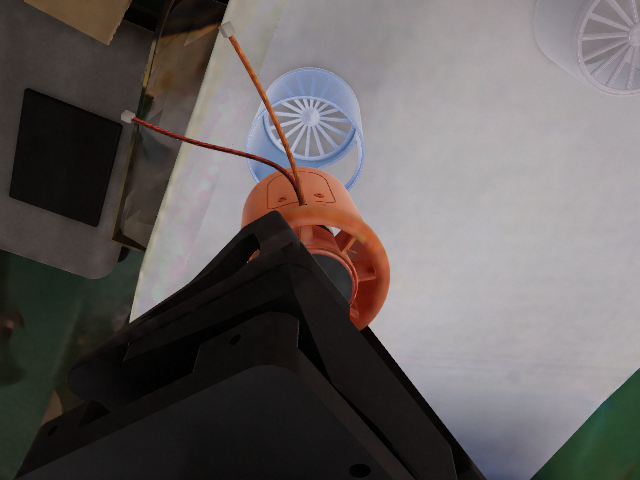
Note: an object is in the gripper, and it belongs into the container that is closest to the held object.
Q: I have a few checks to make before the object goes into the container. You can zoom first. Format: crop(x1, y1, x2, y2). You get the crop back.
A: crop(140, 60, 410, 330)
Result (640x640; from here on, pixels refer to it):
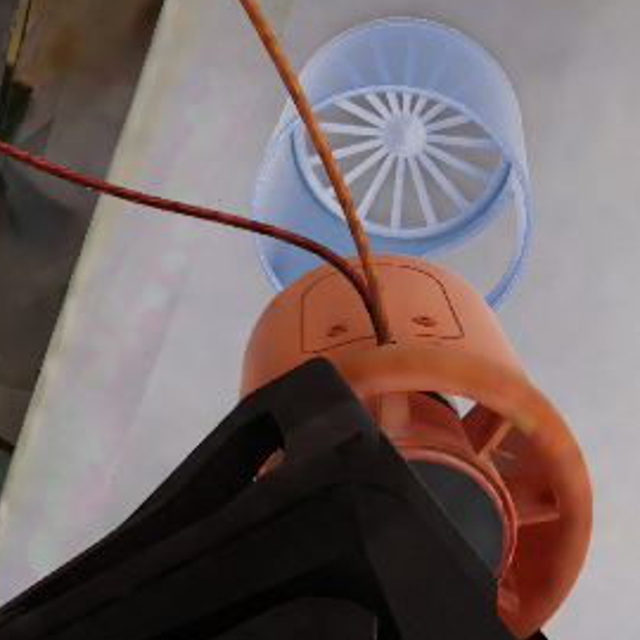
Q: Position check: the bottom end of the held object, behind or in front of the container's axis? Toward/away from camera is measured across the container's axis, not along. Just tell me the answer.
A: behind
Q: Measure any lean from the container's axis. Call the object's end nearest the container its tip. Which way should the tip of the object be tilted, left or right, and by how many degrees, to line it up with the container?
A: Right, 7 degrees
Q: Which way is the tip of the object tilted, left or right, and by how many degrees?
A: Left, 7 degrees
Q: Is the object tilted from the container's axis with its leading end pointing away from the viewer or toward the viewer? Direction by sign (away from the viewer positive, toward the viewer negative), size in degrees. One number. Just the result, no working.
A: 5
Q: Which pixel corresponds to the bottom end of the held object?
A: (376,378)
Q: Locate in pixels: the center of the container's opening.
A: (391,224)
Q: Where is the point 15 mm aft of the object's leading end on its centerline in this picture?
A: (383,413)
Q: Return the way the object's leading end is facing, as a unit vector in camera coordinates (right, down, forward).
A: [-0.11, -0.45, 0.89]
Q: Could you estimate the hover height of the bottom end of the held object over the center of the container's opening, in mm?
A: 30.6
